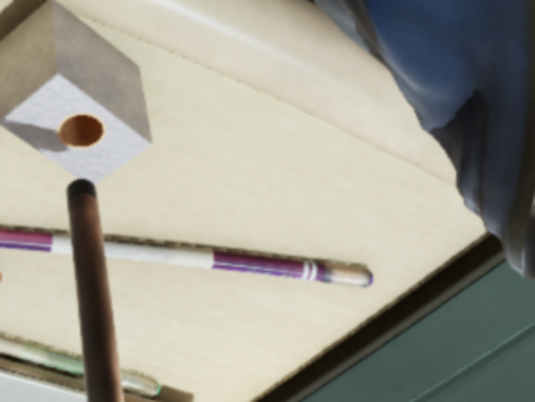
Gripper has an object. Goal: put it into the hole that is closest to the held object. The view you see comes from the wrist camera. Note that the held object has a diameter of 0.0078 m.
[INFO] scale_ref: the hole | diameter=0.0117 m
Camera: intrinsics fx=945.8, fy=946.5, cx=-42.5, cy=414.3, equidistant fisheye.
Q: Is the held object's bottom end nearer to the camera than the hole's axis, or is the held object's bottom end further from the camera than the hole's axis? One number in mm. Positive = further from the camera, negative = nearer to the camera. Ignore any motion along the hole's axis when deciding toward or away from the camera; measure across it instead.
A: 4
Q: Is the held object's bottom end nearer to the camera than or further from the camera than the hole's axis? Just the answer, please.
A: Further
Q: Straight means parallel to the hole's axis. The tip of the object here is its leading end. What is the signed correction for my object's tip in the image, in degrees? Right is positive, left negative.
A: 2°
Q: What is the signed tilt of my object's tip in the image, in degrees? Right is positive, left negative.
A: -2°
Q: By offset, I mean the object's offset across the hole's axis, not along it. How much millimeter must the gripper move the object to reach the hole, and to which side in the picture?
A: 2 mm to the right
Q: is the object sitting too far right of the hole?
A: no
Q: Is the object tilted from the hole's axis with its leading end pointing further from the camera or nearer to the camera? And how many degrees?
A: Further, 4°
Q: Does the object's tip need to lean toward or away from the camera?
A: It needs to lean toward the camera.
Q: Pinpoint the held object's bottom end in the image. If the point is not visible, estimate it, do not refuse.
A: (80, 188)
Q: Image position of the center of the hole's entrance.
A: (81, 131)
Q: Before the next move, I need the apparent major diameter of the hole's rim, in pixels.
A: 44 px
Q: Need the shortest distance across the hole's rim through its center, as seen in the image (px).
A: 32 px
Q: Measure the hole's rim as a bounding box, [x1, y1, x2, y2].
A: [60, 114, 103, 146]
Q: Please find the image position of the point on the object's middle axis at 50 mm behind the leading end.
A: (98, 335)
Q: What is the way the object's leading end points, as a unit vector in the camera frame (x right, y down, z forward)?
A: [0.01, -0.81, 0.59]
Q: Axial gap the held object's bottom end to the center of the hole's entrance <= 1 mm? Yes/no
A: No
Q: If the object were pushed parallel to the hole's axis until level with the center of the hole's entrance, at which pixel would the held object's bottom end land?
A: (76, 141)
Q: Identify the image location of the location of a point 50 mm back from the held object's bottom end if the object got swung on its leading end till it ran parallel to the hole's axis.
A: (92, 345)
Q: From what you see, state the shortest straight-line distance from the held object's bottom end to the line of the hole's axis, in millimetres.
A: 4 mm
